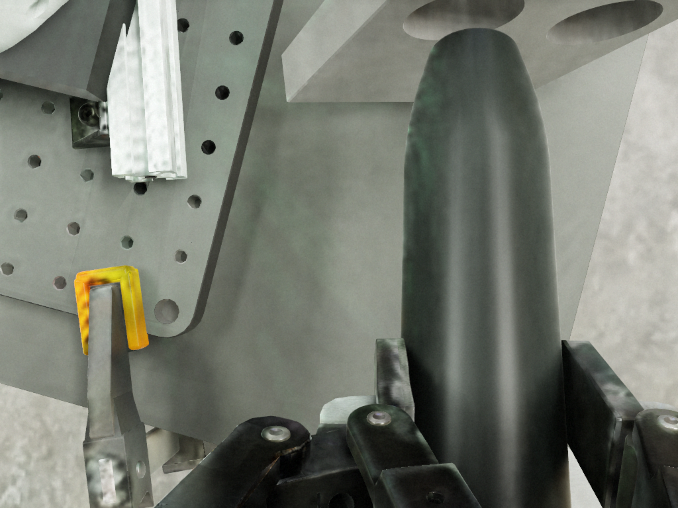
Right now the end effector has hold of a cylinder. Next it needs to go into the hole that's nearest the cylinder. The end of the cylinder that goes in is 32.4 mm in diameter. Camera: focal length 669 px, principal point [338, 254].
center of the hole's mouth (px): [462, 17]
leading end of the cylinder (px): [472, 51]
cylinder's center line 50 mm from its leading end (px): [476, 213]
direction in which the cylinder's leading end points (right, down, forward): [0.04, -0.95, 0.30]
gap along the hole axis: 12.2 mm
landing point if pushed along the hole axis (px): [467, 9]

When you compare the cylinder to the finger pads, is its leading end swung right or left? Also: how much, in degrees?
right, 1.1°

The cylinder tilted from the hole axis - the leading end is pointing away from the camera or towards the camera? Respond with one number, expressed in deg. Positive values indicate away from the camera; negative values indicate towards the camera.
16.4

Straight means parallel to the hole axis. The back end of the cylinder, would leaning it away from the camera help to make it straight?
Yes

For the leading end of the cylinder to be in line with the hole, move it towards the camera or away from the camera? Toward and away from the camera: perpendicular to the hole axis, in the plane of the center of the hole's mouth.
away

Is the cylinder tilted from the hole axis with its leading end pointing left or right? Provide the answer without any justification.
right
